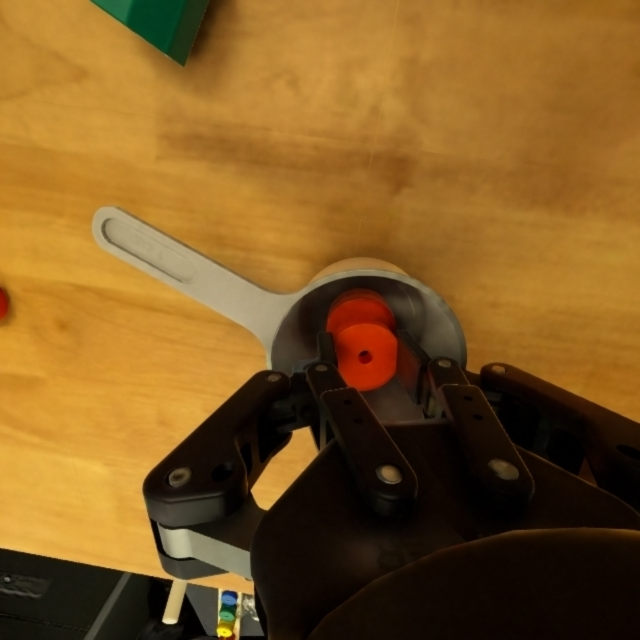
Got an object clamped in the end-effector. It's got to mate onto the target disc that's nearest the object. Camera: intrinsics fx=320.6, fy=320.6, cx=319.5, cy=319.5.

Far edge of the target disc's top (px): (362, 362)
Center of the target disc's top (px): (360, 331)
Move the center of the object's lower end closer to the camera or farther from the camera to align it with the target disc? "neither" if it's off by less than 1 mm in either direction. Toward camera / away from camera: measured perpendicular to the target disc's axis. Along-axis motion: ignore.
Closer
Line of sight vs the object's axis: 25°
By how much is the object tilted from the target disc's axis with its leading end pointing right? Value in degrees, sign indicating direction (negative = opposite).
-9
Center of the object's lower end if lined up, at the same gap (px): (361, 335)
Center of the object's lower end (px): (361, 350)
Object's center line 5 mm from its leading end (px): (362, 354)
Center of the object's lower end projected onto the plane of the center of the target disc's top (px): (361, 347)
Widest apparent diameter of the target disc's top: 70 px
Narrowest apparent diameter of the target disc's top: 64 px
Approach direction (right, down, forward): [0.09, -0.37, 0.92]
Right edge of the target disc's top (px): (396, 329)
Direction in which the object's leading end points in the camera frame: [-0.05, -0.30, 0.95]
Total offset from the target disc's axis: 9.2 mm
